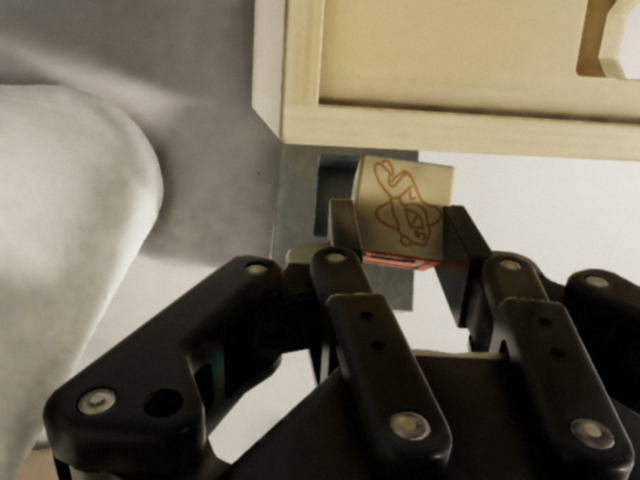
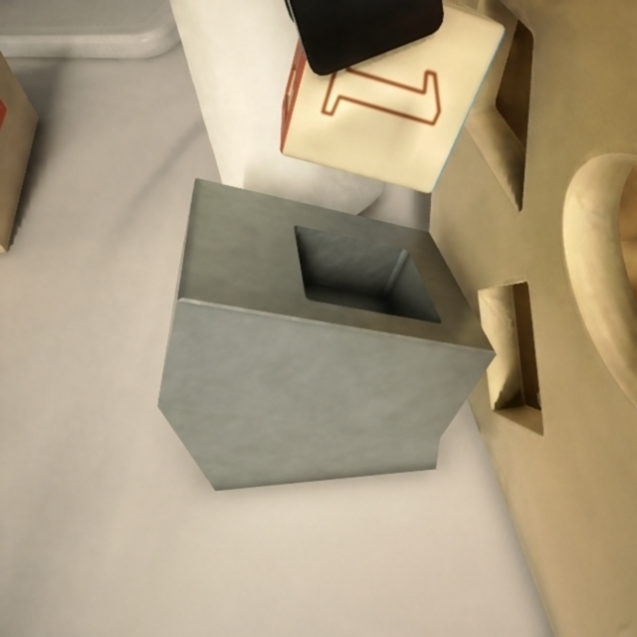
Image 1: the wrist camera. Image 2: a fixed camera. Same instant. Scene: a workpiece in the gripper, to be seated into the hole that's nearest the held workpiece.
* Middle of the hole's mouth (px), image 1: [357, 196]
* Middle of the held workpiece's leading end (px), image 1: [389, 223]
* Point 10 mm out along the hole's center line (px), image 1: [359, 191]
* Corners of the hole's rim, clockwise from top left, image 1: [318, 153], [400, 158], [397, 241], [312, 236]
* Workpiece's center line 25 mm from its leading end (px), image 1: [400, 210]
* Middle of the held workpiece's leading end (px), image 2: [350, 148]
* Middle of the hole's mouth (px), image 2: [363, 271]
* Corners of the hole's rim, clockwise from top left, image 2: [293, 224], [408, 250], [442, 324], [305, 299]
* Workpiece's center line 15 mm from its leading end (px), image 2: [375, 74]
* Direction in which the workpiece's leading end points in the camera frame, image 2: [-0.27, 0.77, 0.58]
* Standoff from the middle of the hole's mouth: 34 mm
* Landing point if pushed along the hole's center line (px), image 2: [304, 280]
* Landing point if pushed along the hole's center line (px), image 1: [378, 239]

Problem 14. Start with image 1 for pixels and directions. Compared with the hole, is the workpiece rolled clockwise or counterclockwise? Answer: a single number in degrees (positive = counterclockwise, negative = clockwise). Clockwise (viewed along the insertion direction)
-5

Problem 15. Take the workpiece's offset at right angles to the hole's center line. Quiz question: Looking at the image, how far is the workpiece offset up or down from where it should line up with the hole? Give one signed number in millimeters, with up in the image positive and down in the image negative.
-18 mm

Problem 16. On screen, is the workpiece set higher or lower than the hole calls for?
lower

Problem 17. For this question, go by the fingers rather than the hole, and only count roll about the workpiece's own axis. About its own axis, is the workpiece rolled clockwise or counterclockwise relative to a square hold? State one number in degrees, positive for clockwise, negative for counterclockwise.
7

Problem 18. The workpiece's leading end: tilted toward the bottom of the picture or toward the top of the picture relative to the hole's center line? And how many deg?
Up, 1°

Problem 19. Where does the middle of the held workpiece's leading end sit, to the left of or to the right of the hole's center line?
Right

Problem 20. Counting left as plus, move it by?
9 mm
